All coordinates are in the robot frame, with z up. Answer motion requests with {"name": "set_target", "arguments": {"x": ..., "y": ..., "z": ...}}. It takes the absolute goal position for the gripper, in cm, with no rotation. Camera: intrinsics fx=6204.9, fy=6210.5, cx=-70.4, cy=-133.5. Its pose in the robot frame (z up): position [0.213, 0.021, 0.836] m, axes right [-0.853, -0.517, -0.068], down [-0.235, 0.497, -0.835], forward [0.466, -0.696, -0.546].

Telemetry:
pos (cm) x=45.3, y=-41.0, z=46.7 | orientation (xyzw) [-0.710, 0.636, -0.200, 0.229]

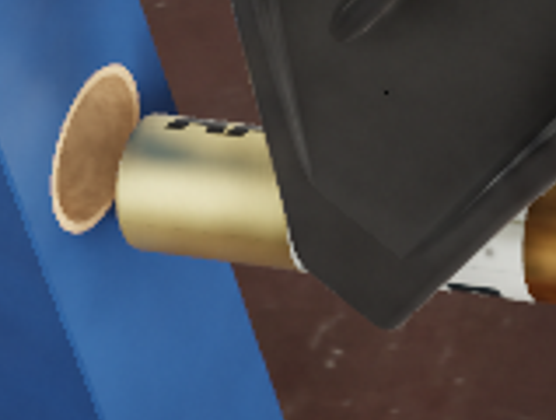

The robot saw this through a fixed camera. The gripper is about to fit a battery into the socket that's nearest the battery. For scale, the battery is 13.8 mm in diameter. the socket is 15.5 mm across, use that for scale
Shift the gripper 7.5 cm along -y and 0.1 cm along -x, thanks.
{"name": "set_target", "arguments": {"x": 45.2, "y": -48.5, "z": 46.7}}
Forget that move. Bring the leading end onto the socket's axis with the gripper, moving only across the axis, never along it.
{"name": "set_target", "arguments": {"x": 45.3, "y": -41.1, "z": 46.9}}
